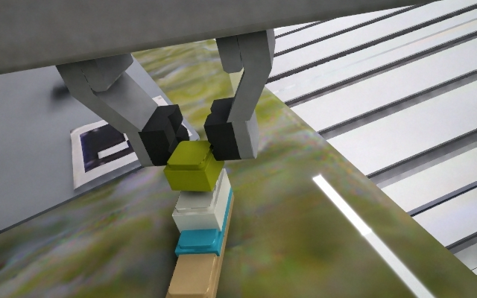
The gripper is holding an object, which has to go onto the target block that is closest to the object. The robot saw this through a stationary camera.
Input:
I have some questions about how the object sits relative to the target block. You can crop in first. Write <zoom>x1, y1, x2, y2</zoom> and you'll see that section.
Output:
<zoom>140, 140, 240, 240</zoom>
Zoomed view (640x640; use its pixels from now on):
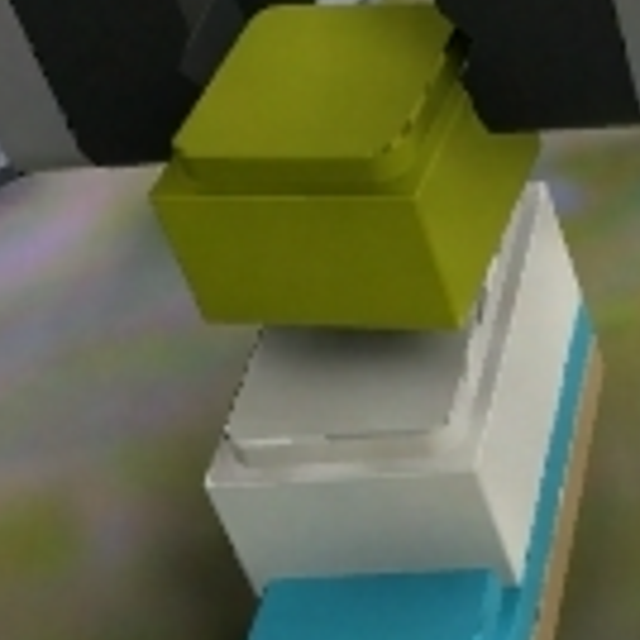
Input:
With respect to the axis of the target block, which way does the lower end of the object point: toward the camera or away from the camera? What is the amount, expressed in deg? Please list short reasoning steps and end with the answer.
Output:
If it were straight, the object would be seen about 53° from end-on
It's seen about 53° from end-on
Its back end leans 53 - 53 = 0°
Final answer: 0 deg
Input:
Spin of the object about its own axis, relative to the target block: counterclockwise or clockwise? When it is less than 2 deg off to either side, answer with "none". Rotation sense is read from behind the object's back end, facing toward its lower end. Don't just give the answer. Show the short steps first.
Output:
Across its lower end, its midline runs from [257, 229] to [505, 233]
Matched to the target block, that would run from [251, 241] to [509, 221]
So it's rolled about 8° clockwise
Final answer: clockwise
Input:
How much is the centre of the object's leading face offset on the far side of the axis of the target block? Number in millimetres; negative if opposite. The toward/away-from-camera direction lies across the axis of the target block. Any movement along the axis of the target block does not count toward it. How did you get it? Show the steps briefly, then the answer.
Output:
Lower end at [378, 231], target block at [374, 299]
Gap along the axis ≈ 3.1 mm
Pushed straight on, it lands at [394, 271]
Its miss has a component of 19.2 px away from the camera
Scale that way ≈ 10.64 px/mm
Offset = 19.2 / 10.64 = 1.8 mm
Final answer: 1.8
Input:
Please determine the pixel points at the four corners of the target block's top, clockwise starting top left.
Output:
[309, 188], [519, 169], [451, 431], [212, 446]
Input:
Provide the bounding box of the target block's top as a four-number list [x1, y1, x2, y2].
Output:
[212, 169, 519, 446]
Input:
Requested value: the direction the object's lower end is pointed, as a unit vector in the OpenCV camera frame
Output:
[0.21, 0.79, 0.57]
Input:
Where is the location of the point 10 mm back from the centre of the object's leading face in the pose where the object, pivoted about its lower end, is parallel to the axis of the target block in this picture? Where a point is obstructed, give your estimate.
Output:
[327, 95]
